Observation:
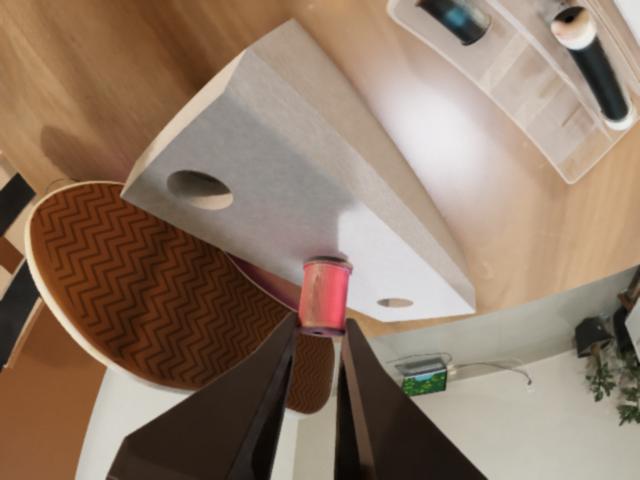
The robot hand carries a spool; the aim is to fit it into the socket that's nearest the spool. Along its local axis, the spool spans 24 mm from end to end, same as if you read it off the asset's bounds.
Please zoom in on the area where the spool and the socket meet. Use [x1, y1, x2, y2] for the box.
[240, 190, 410, 360]
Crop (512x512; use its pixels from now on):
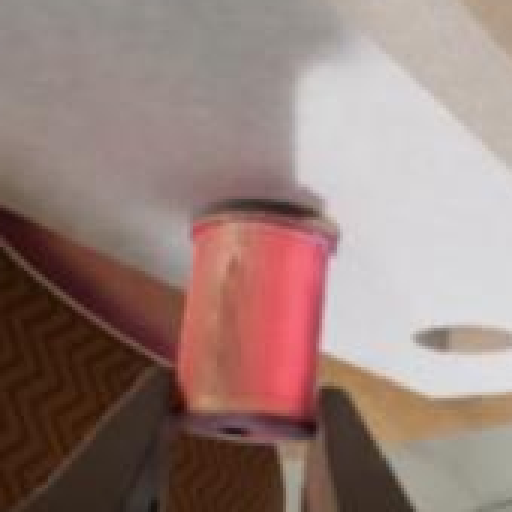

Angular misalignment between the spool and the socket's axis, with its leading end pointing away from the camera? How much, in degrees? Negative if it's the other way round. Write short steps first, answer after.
If it were straight, the spool would be seen about 69° from end-on
It's seen about 70° from end-on
Its tail end leans 70 - 69 = 1° farther from the camera, so its leading end points closer to the camera
=> -1

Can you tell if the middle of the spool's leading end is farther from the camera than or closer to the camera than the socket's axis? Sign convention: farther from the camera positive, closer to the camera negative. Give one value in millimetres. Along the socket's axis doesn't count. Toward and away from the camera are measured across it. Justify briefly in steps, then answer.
Leading end at (264, 236), socket at (265, 228)
Gap along the axis ≈ 3.9 mm
Pushed straight in, it lands at (267, 206)
Its miss has a component of 22.1 px closer to the camera
Scale that way ≈ 2.93 px/mm
Offset = 22.1 / 2.93 = 7.5 mm
=> -7.5

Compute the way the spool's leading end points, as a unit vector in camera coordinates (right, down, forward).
[0.12, -0.90, 0.42]

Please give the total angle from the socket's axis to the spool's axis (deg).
1 deg
